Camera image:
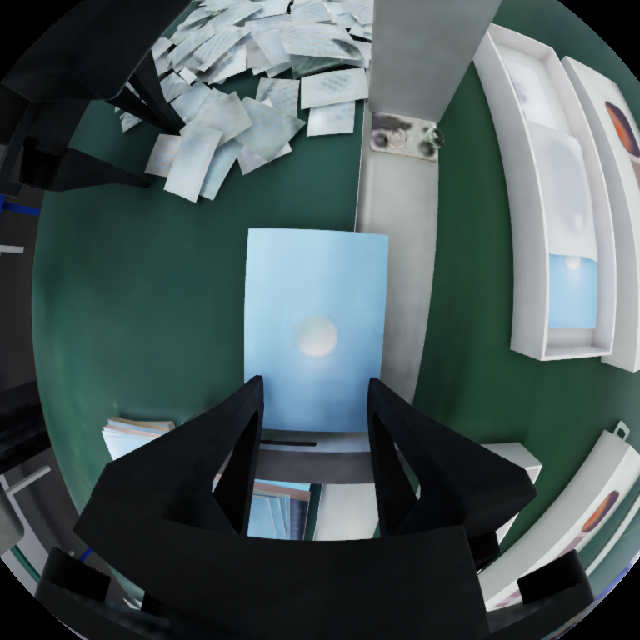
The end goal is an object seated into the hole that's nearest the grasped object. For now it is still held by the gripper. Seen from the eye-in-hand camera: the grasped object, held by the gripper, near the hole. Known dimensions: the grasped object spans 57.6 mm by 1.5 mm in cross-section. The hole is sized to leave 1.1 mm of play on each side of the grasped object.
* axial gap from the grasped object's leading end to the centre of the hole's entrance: 0.0039 m
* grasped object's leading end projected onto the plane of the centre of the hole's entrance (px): (310, 438)
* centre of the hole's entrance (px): (250, 440)

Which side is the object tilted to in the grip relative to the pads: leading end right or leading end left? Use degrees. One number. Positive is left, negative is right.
1.1
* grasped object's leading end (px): (309, 430)

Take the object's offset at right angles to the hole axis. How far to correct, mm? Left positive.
27.0 mm
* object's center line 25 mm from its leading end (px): (312, 378)
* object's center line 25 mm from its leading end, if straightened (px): (307, 378)

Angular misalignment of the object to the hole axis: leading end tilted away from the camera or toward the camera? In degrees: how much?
away, 1.1°

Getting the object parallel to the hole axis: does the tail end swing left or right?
left

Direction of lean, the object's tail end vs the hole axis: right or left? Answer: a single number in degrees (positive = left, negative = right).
-4.7

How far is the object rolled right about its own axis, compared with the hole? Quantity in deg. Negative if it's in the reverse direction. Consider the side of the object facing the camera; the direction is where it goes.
6.7

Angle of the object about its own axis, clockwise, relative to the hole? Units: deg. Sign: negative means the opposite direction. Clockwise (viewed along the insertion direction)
-6.7
